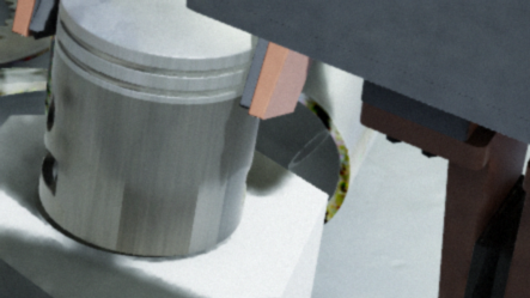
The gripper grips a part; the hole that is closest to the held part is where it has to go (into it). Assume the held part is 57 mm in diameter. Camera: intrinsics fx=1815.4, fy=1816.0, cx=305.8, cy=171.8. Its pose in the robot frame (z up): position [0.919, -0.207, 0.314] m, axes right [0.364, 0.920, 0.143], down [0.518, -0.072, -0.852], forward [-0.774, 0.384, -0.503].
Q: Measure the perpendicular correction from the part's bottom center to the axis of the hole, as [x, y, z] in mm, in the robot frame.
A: [-3.4, 0.0, 0.0]
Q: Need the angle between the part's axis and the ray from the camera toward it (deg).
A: 58.0°
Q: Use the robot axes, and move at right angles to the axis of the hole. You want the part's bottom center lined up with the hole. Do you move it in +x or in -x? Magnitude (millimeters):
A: -x, 3.4 mm
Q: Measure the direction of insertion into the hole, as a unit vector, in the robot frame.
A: [0.00, 0.00, -1.00]
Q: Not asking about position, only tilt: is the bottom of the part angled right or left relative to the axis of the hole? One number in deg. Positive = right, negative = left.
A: -1.3
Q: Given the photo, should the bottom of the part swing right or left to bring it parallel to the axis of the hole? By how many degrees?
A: Right, 1.3°
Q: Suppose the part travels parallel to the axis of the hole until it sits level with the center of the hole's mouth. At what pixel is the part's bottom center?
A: [140, 205]
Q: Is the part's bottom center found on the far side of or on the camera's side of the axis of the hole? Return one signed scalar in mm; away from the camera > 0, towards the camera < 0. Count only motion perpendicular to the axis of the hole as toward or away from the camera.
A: -3.2
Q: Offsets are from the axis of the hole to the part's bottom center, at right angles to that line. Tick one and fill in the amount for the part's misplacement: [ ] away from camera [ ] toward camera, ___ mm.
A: Toward camera, 3.2 mm
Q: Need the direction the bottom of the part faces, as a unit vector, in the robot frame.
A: [-0.01, -0.02, -1.00]
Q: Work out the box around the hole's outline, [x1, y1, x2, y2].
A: [33, 146, 240, 257]
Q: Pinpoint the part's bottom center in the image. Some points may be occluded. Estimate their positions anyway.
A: [141, 198]
